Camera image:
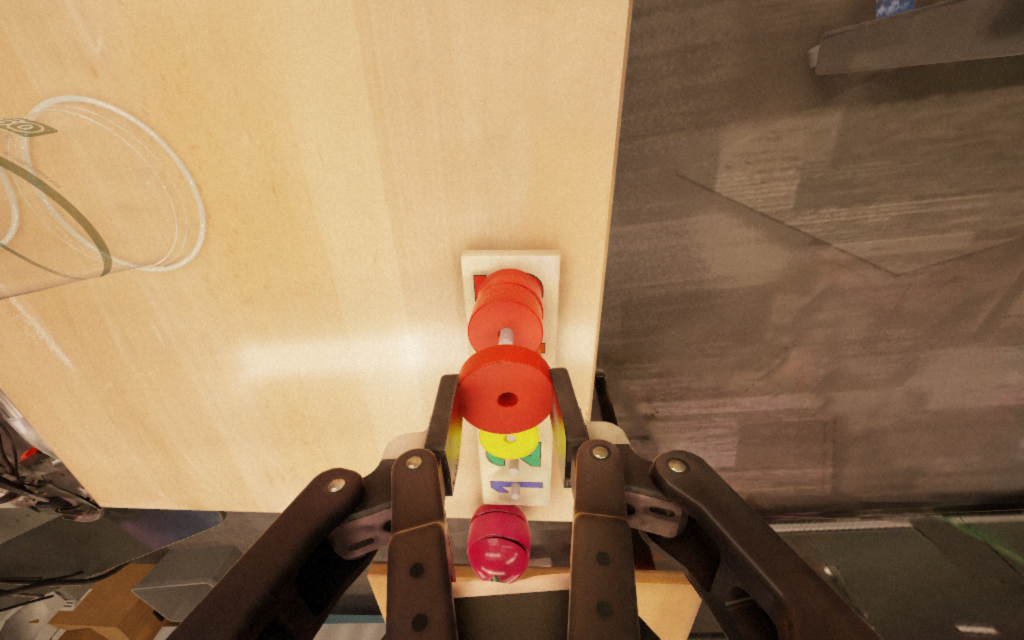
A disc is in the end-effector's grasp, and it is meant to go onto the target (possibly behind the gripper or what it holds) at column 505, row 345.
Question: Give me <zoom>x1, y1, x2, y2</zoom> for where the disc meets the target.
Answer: <zoom>420, 320, 570, 470</zoom>
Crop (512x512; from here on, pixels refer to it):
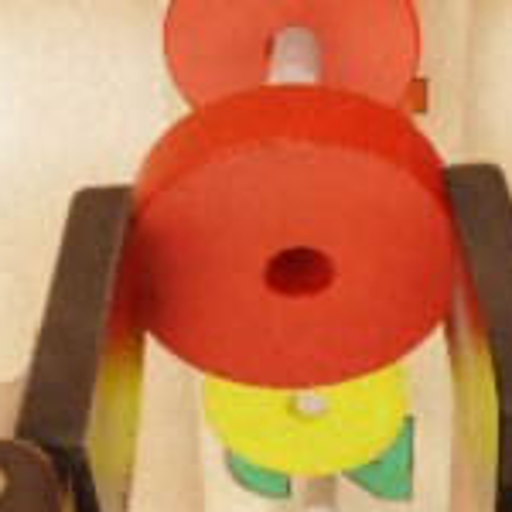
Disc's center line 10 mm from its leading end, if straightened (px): [285, 269]
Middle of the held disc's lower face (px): [291, 211]

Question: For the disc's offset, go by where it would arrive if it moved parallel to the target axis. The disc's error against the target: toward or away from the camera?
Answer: Toward

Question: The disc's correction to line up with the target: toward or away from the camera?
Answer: Away

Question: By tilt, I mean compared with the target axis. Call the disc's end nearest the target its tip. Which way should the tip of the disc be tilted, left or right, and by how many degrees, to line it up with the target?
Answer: Right, 5 degrees

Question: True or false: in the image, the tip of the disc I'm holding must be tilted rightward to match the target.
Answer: True
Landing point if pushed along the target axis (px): [305, 71]
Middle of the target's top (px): [292, 87]
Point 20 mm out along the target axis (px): [282, 175]
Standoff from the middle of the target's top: 30 mm
